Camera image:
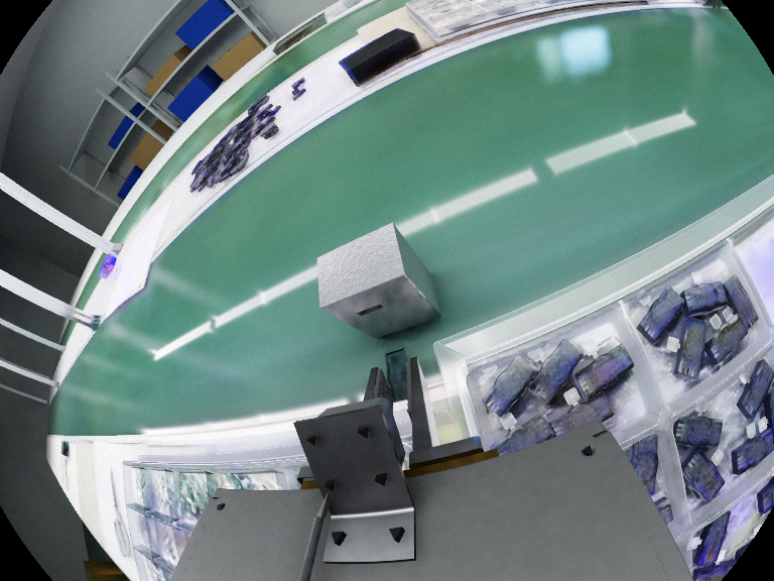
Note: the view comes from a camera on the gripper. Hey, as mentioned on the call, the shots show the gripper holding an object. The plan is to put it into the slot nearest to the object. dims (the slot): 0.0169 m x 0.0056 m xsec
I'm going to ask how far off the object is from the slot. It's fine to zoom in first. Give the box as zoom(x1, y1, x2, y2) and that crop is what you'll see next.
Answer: zoom(300, 290, 470, 460)
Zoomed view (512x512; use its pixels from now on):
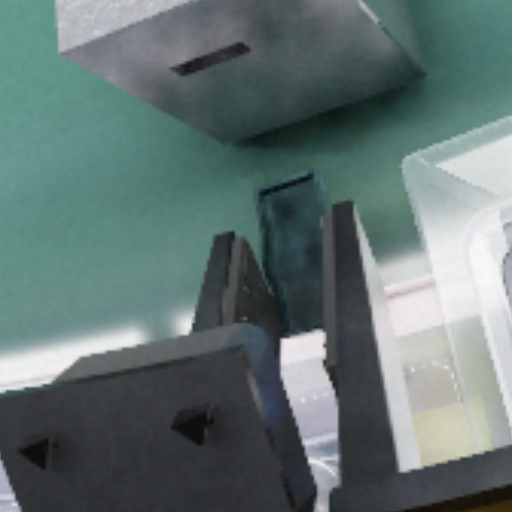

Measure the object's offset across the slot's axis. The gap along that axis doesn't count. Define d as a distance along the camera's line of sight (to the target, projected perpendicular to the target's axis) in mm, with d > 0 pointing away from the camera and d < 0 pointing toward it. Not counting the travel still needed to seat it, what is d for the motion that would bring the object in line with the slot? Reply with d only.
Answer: -17.8

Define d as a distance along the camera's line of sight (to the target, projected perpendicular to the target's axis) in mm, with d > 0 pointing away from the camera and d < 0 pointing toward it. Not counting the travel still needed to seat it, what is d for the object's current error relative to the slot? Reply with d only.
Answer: 17.8

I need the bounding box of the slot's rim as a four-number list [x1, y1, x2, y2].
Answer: [168, 41, 253, 77]

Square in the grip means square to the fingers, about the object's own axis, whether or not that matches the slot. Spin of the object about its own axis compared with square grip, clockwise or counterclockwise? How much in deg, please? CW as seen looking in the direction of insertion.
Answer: 11° counterclockwise

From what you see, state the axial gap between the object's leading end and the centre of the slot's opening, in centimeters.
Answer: 2.24

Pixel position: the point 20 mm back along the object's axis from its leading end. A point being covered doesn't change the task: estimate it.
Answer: (306, 270)

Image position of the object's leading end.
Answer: (288, 180)

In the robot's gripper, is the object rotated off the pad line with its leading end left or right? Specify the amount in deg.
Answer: 1° right

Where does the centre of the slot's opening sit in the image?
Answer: (210, 59)

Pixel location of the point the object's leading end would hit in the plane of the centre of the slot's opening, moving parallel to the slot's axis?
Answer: (270, 85)

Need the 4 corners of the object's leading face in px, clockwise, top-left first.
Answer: (252, 188), (315, 166), (324, 171), (262, 193)
